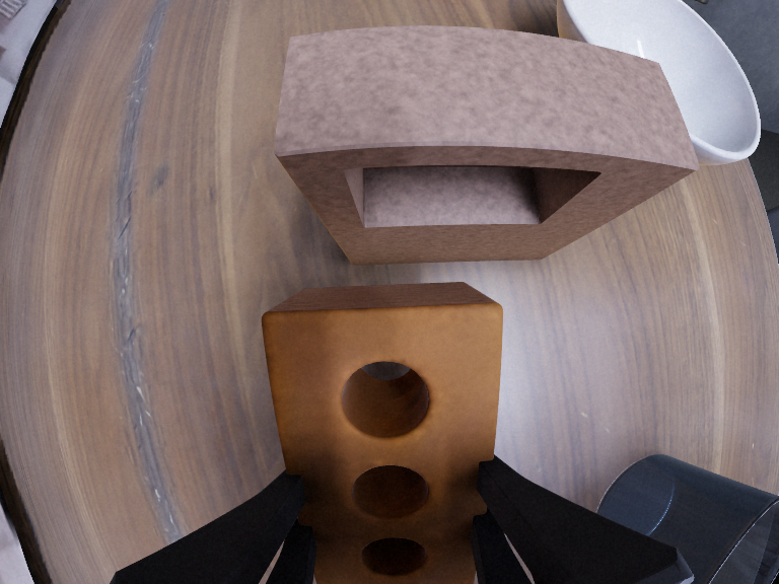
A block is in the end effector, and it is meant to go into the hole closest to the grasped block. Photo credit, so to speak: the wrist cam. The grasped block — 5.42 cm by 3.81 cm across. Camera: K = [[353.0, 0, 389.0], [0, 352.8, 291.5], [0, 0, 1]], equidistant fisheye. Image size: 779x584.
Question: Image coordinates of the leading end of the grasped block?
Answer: [382, 294]
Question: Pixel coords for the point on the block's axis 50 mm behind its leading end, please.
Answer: [389, 453]
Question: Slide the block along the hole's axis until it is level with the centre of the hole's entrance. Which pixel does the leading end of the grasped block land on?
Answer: [379, 215]
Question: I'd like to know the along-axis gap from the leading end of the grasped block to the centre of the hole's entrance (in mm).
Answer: 22 mm
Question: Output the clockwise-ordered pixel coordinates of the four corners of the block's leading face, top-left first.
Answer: [259, 312], [300, 287], [467, 281], [504, 302]
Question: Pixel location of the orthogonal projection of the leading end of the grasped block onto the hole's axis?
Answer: [474, 286]
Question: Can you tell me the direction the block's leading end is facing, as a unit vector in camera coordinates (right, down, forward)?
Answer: [-0.04, -0.99, -0.15]
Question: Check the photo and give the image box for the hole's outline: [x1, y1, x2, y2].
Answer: [342, 169, 603, 227]
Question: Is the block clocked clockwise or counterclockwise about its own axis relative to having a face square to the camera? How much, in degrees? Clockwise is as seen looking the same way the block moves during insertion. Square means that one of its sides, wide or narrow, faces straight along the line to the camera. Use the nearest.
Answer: counterclockwise, 1 degree
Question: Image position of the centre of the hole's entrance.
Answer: [467, 201]
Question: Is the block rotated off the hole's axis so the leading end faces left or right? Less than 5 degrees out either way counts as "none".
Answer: none
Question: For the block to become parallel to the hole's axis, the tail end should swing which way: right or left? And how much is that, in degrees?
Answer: right, 1 degree
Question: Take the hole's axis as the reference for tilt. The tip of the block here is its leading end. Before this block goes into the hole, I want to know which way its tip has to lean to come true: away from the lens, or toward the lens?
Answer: Away from the lens
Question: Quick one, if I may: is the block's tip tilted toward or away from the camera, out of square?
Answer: Toward
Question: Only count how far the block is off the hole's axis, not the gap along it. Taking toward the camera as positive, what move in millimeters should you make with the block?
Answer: 8 mm
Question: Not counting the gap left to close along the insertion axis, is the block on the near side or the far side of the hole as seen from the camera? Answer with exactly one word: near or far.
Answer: far
